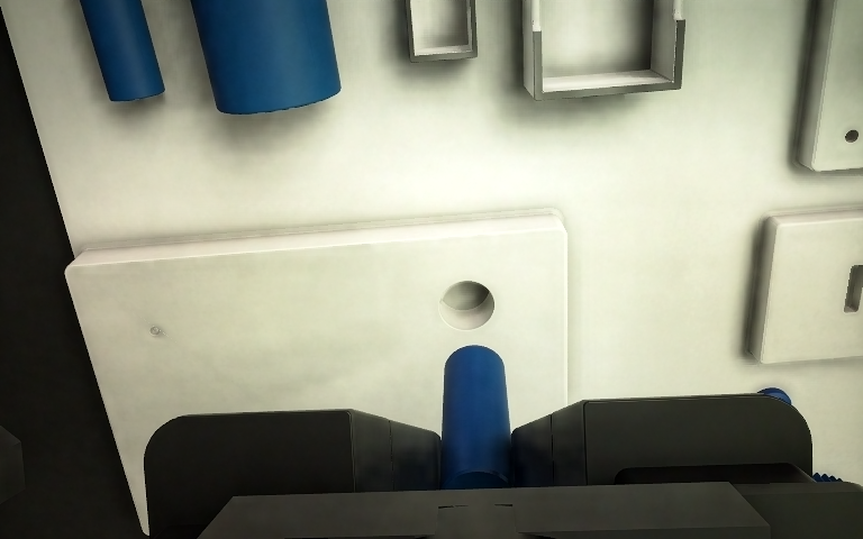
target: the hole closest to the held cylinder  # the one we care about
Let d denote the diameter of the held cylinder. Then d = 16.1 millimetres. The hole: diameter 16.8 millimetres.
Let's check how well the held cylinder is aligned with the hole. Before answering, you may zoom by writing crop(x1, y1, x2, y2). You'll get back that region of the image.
crop(280, 219, 600, 539)
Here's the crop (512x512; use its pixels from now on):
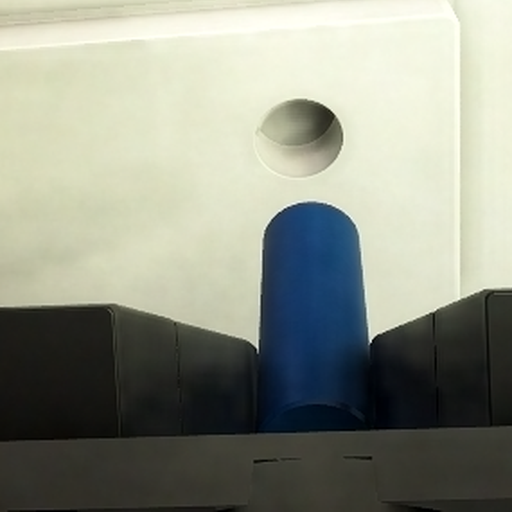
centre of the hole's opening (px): (298,139)
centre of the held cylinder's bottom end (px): (311,241)
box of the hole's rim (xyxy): [255, 99, 341, 178]
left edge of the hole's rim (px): (255,146)
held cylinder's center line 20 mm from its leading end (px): (313,314)
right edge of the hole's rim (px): (342,133)
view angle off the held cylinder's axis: 33°
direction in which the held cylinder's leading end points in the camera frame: [0.04, -0.43, 0.90]
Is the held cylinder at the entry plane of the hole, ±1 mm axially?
no
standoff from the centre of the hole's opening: 33.4 mm
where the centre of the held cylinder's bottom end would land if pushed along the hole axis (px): (297,149)
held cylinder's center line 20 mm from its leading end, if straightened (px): (321,311)
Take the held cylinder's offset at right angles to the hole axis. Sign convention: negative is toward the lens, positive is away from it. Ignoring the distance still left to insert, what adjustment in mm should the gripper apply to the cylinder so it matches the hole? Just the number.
-2.0
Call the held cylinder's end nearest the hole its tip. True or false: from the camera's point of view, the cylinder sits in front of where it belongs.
False
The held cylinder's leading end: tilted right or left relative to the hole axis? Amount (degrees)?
4° right
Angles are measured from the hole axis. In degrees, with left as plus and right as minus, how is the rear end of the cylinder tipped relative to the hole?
+4°
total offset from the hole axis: 2.1 mm
